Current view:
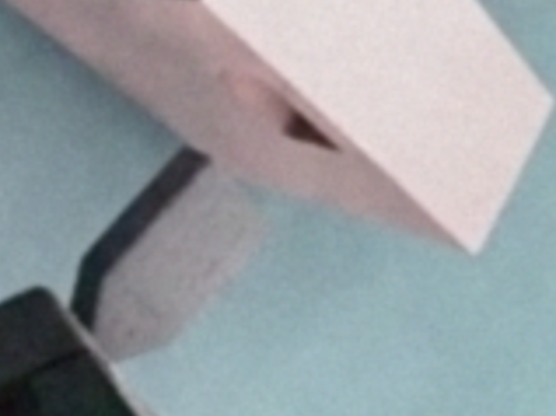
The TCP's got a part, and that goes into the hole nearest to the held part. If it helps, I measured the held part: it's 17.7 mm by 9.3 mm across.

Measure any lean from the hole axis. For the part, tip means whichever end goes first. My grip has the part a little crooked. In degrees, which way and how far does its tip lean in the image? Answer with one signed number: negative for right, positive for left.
-13°
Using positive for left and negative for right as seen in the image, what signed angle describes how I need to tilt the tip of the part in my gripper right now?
13°
